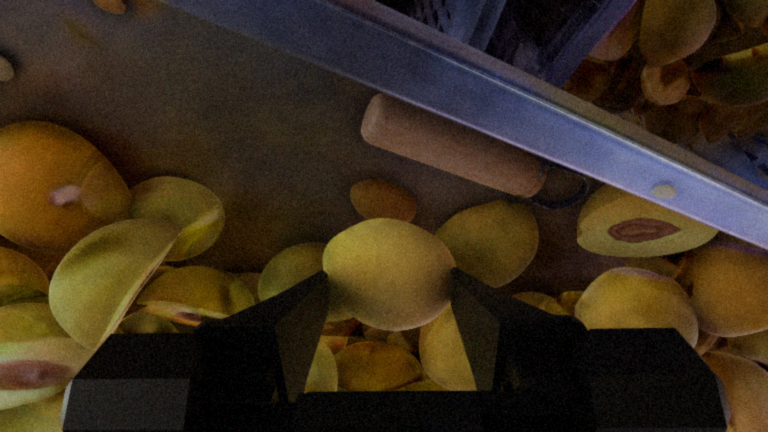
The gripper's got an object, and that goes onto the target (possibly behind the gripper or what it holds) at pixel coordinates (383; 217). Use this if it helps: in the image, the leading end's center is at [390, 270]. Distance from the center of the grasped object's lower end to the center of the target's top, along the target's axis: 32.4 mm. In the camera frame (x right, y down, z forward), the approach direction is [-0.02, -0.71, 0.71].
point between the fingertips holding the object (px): [390, 274]
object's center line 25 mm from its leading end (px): [391, 306]
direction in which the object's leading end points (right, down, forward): [-0.01, -0.57, 0.82]
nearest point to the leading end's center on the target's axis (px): [385, 263]
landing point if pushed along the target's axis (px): [388, 224]
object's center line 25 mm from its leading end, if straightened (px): [392, 313]
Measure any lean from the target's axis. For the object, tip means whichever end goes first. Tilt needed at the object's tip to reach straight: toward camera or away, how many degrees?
Toward, 11°
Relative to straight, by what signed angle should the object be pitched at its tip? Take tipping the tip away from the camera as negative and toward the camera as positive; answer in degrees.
+11°
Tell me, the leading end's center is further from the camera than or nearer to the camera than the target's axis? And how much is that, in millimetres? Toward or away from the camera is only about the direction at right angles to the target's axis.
further, 6 mm
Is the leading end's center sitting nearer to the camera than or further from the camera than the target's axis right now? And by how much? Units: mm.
further, 6 mm
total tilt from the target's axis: 11°
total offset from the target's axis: 6 mm
